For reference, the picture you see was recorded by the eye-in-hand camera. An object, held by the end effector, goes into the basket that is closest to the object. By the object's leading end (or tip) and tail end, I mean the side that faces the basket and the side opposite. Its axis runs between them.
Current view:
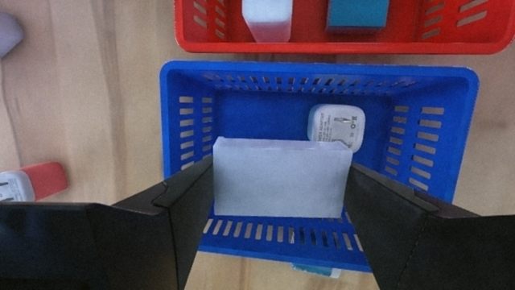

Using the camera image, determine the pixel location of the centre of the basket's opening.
(298,172)
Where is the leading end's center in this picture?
(277,170)
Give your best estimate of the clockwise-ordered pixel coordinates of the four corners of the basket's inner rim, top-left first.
(165,68), (472,76), (428,274), (172,242)
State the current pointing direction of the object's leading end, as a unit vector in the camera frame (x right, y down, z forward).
[-0.02, -0.32, 0.95]
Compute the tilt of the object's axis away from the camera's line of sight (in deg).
26°
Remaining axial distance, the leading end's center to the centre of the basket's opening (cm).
0.73 cm
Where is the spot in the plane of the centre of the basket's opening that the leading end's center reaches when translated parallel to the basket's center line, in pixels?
(277,166)
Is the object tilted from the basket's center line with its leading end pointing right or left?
left
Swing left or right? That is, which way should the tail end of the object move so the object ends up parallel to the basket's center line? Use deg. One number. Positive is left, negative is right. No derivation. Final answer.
8
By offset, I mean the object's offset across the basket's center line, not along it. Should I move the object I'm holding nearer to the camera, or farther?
I should move it farther.
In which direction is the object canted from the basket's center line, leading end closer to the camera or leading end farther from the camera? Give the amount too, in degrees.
closer, 8°
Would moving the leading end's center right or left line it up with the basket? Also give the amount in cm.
right, 1.08 cm
